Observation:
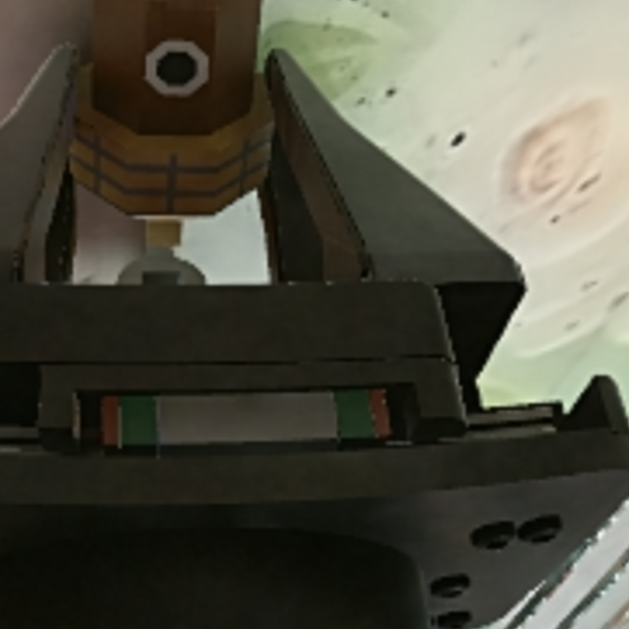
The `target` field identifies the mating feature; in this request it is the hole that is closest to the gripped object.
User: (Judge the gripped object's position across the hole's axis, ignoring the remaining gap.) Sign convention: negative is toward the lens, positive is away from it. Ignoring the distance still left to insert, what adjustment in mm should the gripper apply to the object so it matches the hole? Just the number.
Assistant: -5.5
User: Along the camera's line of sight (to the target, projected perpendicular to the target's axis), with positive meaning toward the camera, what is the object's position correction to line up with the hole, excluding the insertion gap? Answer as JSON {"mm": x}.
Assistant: {"mm": 5.5}
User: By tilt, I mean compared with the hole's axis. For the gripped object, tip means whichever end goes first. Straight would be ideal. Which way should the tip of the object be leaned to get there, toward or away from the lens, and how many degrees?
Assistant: Away from the lens, 2.0°
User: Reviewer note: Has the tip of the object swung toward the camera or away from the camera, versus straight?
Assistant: The tip has swung 2.0° toward the camera.
